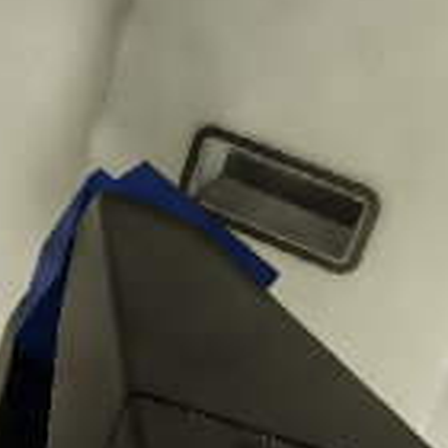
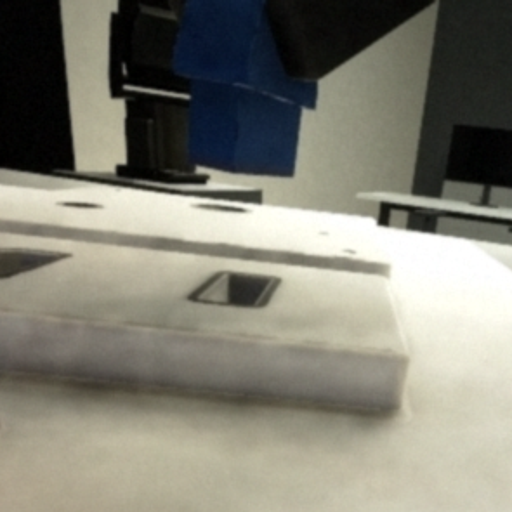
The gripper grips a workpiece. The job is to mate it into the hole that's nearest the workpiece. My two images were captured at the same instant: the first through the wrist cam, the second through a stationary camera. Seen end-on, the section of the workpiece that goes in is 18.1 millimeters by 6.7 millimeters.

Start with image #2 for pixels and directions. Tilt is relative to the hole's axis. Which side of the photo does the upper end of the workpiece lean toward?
The right.
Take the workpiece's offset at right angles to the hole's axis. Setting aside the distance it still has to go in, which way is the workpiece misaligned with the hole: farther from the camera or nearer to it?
Nearer
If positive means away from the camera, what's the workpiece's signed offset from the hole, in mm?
-3.4 mm
